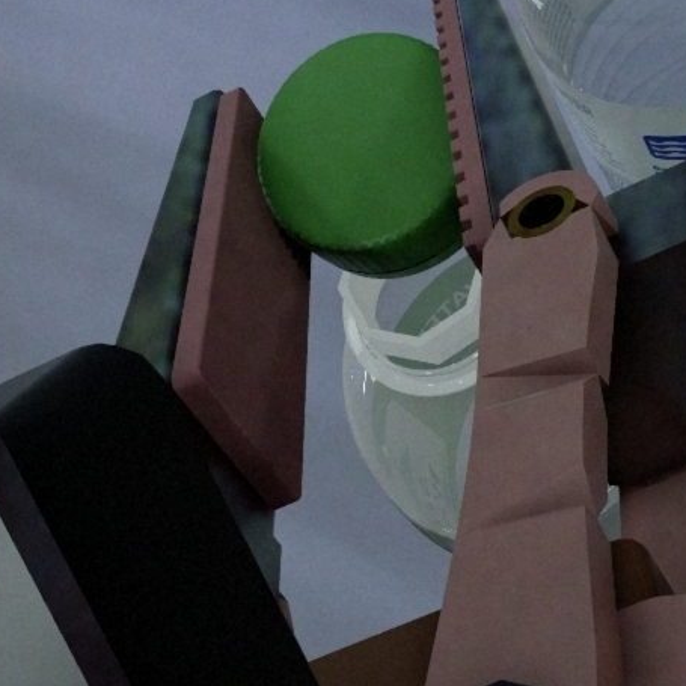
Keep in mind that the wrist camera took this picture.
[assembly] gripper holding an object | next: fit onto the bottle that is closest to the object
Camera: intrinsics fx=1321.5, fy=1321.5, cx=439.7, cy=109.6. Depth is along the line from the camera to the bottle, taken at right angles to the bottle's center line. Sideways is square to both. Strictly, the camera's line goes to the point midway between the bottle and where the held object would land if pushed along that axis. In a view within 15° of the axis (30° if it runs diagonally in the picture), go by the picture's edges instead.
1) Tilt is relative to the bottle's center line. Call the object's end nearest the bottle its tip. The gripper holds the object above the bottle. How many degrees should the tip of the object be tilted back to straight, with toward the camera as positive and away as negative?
+6°

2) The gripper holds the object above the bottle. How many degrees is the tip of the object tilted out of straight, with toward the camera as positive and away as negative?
-6°

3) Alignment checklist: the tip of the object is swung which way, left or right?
right

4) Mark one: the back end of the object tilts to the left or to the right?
left

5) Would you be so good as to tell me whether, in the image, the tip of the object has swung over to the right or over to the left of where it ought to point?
It has swung 5° over to the right.

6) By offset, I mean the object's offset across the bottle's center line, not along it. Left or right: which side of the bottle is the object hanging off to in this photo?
right

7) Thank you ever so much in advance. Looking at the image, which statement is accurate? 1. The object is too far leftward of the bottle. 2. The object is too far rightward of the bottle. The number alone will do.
2

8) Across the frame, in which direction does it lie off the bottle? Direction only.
right
